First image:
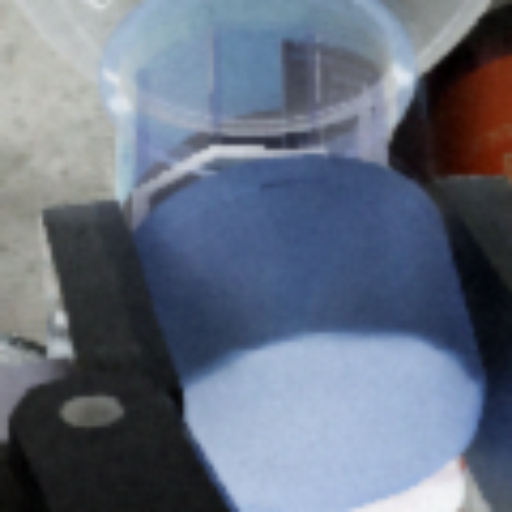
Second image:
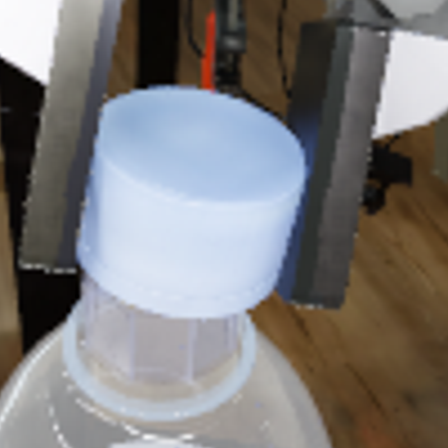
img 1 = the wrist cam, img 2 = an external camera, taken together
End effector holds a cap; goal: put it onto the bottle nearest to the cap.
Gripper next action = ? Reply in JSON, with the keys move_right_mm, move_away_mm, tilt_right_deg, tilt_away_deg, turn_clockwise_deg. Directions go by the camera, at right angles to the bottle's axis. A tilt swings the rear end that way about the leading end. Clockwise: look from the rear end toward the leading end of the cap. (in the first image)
{"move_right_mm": -1.9, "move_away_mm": -1.4, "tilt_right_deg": -8, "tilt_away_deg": 4, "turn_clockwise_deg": 0}
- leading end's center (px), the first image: [279, 264]
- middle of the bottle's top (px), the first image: [257, 225]
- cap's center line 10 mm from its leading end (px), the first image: [298, 352]
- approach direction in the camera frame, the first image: [0.08, -0.81, 0.58]
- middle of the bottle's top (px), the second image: [162, 260]
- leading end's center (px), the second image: [177, 248]
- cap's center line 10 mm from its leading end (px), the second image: [189, 191]
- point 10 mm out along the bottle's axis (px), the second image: [164, 208]
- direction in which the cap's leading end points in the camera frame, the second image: [-0.17, 0.79, 0.58]
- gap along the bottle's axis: 3.6 mm
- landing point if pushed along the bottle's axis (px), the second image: [176, 266]
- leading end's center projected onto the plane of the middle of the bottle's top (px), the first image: [278, 233]

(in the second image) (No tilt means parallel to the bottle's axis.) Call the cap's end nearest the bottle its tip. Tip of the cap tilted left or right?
Left
